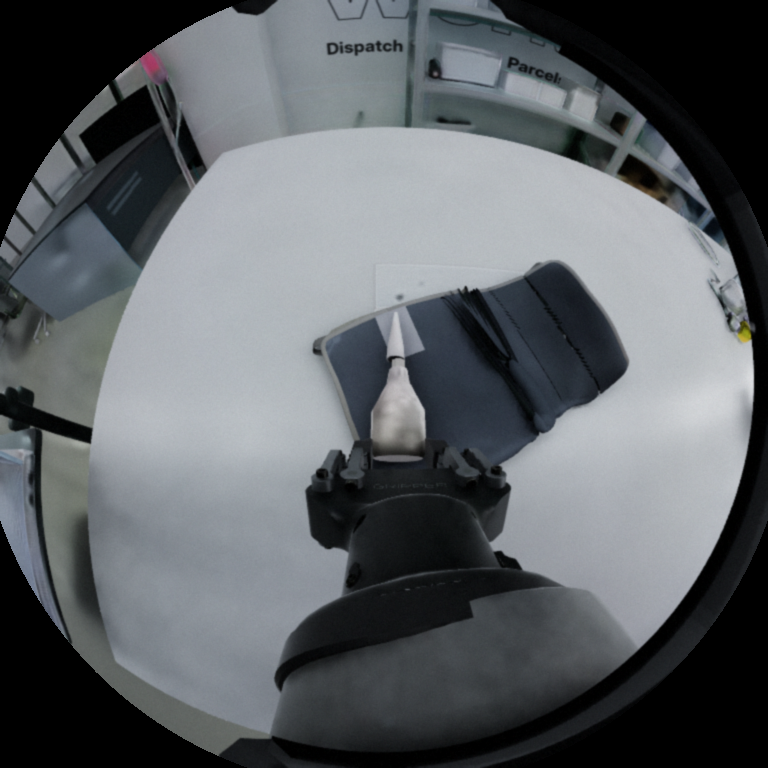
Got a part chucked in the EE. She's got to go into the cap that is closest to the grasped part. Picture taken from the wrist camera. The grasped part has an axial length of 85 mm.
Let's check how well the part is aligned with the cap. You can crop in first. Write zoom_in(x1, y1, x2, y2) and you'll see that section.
zoom_in(340, 320, 440, 420)
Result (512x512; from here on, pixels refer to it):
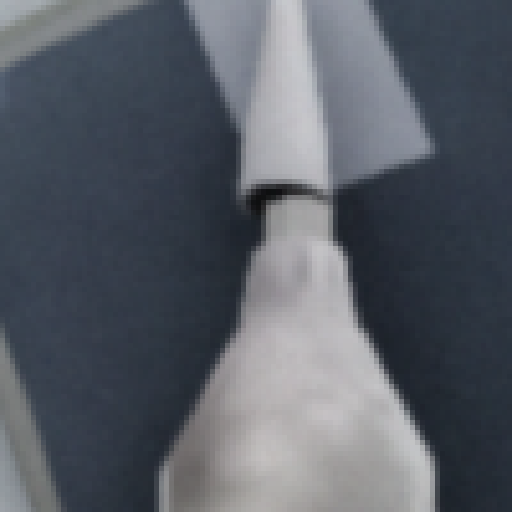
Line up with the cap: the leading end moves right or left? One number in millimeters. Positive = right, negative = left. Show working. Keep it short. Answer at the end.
Leading end at (298, 211), cap at (284, 202)
Gap along the axis ≈ 0.7 mm
Pushed straight in, it lands at (298, 207)
Its miss has a component of 14.0 px right
Scale that way ≈ 5.82 px/mm
Offset = 14.0 / 5.82 = 2.4 mm
=> -2.4
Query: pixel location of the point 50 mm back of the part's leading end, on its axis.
(298, 491)
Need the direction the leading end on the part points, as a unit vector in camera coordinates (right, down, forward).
[0.02, -0.92, 0.39]
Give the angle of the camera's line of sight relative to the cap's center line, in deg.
63 degrees
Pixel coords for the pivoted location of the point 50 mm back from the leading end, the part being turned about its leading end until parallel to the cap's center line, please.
(295, 492)
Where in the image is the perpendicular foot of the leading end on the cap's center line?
(284, 206)
